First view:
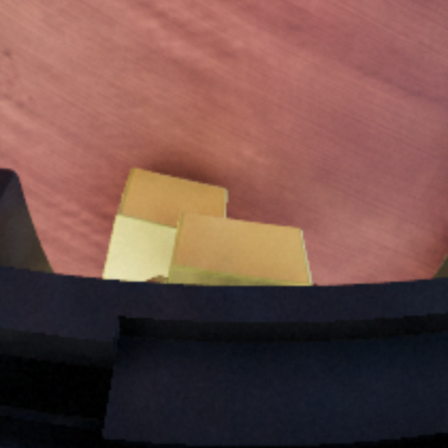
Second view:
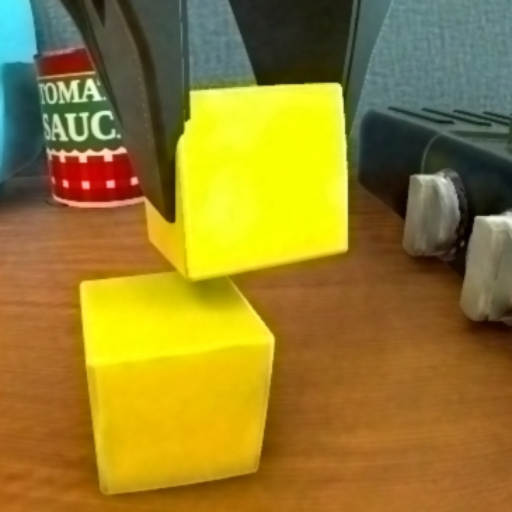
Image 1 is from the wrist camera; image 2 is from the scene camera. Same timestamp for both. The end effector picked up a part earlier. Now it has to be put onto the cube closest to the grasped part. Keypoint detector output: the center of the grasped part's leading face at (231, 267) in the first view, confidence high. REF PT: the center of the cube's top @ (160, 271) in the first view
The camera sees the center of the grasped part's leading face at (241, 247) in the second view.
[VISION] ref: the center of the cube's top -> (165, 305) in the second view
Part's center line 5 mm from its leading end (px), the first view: (231, 277)
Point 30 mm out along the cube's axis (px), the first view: (148, 342)
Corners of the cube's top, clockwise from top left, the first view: (115, 213), (227, 238), (202, 322), (97, 299)
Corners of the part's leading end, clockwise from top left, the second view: (146, 242), (277, 221), (350, 253), (187, 284)
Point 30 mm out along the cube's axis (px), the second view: (157, 127)
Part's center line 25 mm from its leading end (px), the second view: (231, 113)
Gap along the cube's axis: 5.3 mm
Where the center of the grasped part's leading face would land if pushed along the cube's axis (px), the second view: (240, 272)
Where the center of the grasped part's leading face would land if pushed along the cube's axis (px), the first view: (231, 256)
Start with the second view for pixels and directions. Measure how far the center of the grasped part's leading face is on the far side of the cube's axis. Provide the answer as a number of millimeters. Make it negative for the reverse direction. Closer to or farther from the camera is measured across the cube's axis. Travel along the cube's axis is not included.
13.7
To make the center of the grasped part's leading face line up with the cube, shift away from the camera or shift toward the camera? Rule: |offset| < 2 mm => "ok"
Toward
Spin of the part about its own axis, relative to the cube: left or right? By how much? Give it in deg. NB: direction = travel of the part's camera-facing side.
Right, 4°
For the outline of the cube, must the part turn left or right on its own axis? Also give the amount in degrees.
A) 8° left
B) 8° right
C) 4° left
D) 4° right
C
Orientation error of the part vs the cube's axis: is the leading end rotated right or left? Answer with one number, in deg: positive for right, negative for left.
3
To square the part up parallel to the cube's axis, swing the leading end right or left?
Left
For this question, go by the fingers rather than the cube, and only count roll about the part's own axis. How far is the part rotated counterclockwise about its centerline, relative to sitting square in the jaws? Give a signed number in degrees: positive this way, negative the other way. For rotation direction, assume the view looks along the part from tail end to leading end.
-8
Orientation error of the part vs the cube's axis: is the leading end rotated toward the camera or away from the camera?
Toward
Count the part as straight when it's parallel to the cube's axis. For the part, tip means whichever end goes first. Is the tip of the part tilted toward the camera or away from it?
toward
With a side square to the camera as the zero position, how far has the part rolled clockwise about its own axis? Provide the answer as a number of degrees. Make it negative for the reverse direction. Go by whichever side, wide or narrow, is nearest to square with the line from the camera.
-23
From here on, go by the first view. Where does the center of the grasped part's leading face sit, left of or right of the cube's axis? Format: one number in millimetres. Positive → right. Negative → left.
18.1
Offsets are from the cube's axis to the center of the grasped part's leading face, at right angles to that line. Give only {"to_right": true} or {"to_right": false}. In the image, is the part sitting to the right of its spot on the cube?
{"to_right": true}
